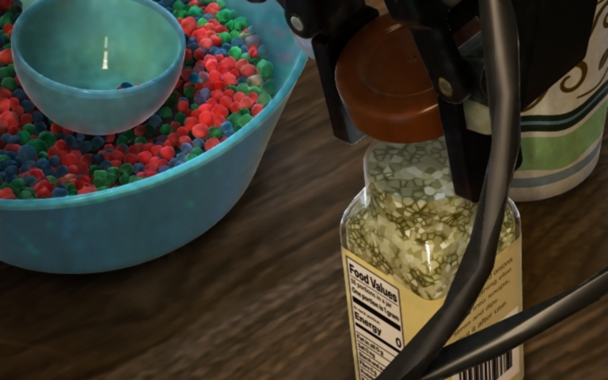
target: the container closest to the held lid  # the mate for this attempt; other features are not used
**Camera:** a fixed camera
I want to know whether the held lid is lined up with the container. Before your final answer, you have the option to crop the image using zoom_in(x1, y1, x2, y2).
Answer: zoom_in(220, 0, 520, 300)
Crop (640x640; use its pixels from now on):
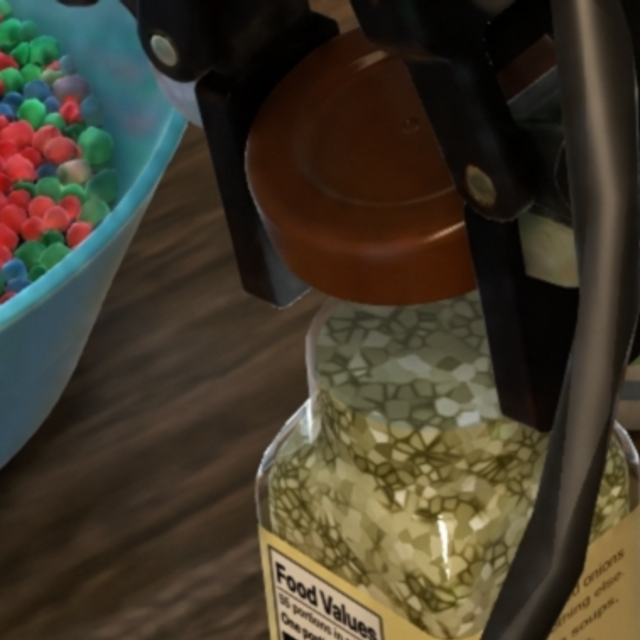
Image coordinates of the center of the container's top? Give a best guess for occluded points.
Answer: [439, 340]
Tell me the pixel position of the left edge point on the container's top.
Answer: [304, 350]
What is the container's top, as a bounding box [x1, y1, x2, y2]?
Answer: [305, 254, 573, 431]
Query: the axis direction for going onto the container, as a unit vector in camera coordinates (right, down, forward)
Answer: [0.10, 0.73, 0.67]
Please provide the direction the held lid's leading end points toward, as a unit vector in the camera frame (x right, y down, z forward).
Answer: [0.29, 0.64, 0.71]
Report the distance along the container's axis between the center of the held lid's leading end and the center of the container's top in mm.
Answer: 29 mm
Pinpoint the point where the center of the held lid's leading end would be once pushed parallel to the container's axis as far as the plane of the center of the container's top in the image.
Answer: [441, 346]
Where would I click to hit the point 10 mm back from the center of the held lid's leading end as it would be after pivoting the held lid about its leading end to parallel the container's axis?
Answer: [425, 122]
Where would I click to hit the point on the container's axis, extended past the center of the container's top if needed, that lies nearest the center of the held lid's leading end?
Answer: [427, 176]
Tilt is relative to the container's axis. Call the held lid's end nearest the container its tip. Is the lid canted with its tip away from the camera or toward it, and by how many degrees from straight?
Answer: Tip away from the camera, 5.2°
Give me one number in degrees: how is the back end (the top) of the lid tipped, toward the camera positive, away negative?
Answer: +5.2°
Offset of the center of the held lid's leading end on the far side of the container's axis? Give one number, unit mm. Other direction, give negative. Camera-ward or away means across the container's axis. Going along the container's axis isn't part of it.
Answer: -1
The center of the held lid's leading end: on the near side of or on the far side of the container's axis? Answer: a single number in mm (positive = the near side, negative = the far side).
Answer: 1
